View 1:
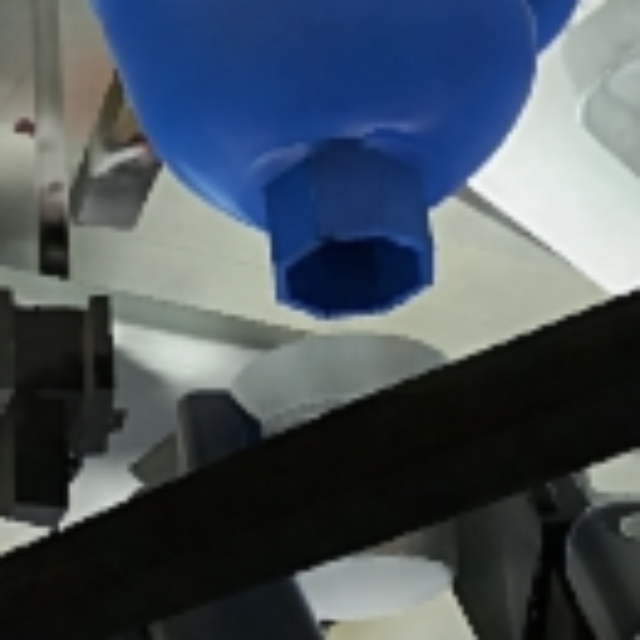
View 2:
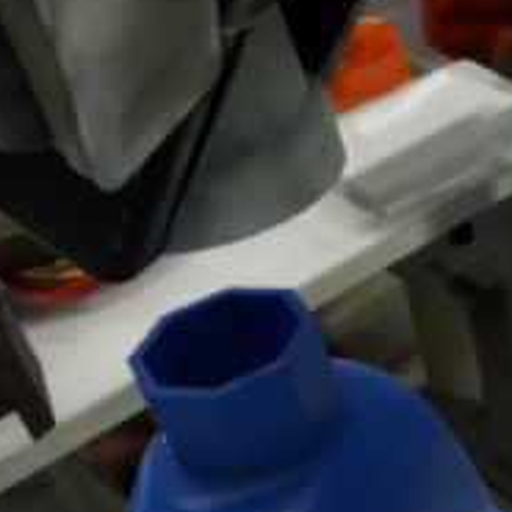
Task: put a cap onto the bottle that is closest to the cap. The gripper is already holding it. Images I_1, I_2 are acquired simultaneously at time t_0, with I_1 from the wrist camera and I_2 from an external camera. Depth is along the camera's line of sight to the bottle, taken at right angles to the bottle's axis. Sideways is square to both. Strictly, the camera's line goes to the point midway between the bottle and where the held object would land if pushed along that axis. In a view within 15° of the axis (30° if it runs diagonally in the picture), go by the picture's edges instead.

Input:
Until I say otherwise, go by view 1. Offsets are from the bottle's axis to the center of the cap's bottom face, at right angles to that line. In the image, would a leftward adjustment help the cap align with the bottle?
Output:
No
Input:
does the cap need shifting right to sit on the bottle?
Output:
yes
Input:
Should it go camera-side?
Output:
No.
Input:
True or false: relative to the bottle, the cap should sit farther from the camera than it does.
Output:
True
